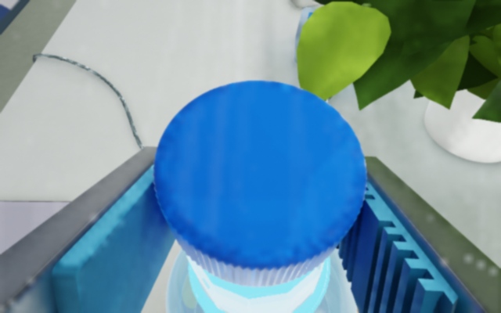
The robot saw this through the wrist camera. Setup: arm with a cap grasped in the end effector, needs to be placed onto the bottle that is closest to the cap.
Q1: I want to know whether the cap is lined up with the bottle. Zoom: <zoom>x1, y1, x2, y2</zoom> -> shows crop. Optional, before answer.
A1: <zoom>90, 13, 390, 313</zoom>
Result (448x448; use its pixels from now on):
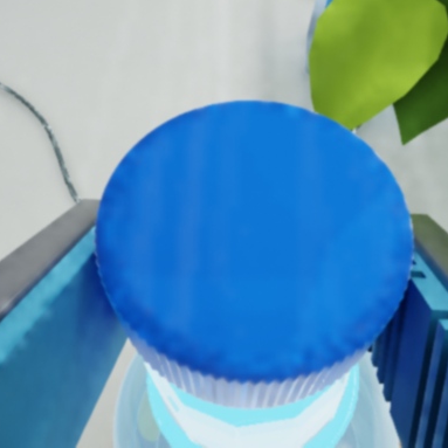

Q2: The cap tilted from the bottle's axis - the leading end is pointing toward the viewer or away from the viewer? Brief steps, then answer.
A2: Leading end at (249, 277)
20 mm back along its center line: (254, 214)
If it were straight, that would be at (245, 199)
The difference has a component of 15.1 px toward the viewer
At about 6.09 px/mm, that's 15.1 / 6.09 = 2.5 mm
Its upper end leans asin(2.5 / 20) = 7° that way, so its leading end points away from the viewer
So: Away

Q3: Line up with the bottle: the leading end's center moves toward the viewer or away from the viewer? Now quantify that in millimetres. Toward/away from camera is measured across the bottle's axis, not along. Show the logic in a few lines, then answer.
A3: Leading end at (249, 277), bottle at (249, 320)
Gap along the axis ≈ 5.5 mm
Pushed straight on, it lands at (249, 293)
Its miss has a component of 26.9 px away from the viewer
Scale that way ≈ 5.4 px/mm
Offset = 26.9 / 5.4 = 5.0 mm
So: Toward, 5.0 mm

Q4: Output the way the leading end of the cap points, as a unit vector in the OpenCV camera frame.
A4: [-0.02, 0.51, 0.86]

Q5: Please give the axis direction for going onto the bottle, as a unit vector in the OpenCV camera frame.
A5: [0.04, 0.61, 0.79]

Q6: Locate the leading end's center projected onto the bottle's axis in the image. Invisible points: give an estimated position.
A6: (248, 305)
